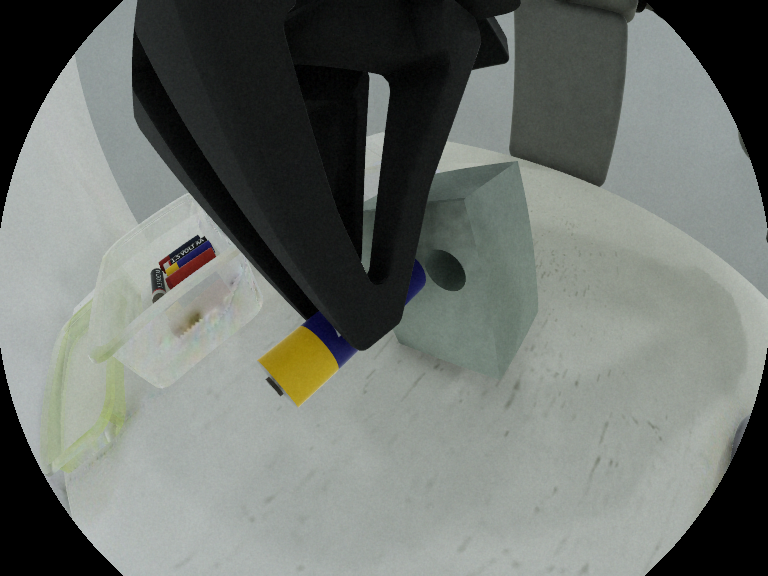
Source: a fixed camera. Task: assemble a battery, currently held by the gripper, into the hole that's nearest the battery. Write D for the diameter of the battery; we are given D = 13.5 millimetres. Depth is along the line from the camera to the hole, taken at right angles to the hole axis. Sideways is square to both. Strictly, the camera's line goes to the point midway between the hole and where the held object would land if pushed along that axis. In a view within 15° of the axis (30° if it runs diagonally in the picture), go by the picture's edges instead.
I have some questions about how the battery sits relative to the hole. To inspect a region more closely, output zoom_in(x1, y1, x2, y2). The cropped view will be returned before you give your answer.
zoom_in(270, 160, 530, 420)
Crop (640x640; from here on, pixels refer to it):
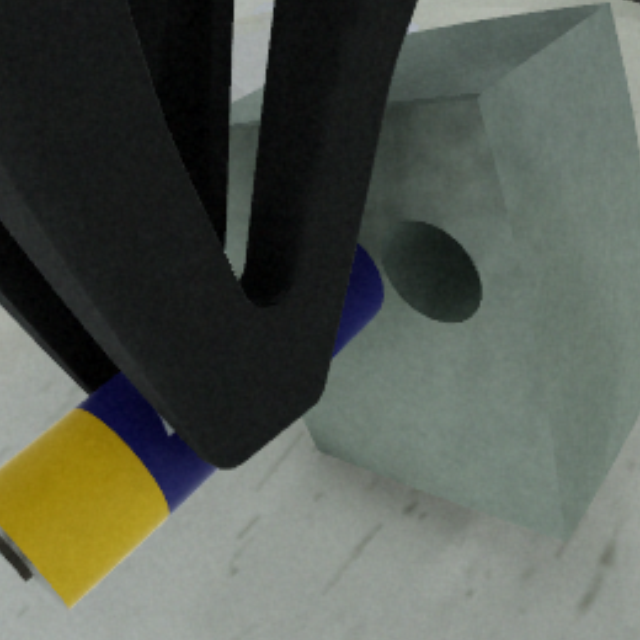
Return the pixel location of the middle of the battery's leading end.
[337, 274]
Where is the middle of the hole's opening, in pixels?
[429, 273]
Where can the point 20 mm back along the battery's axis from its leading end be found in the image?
[227, 370]
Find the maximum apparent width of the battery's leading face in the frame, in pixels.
112
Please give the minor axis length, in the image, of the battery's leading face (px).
73
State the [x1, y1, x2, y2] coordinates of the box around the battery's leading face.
[293, 225, 385, 321]
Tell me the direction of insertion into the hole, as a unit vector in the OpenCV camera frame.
[0.67, -0.56, 0.49]
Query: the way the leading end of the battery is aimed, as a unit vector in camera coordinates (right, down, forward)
[0.62, -0.53, 0.57]
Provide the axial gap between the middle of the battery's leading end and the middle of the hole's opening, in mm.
7
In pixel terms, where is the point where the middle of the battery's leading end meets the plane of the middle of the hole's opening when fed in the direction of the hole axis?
[371, 246]
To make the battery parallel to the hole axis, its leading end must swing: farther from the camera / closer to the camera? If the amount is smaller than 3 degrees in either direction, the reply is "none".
closer
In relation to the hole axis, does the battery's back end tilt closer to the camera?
yes
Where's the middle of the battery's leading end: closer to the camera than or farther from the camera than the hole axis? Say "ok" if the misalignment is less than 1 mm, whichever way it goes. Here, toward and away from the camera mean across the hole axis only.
farther
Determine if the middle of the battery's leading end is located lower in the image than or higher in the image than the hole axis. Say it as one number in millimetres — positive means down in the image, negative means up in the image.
-7
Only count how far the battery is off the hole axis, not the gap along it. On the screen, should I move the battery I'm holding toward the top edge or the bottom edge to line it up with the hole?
bottom
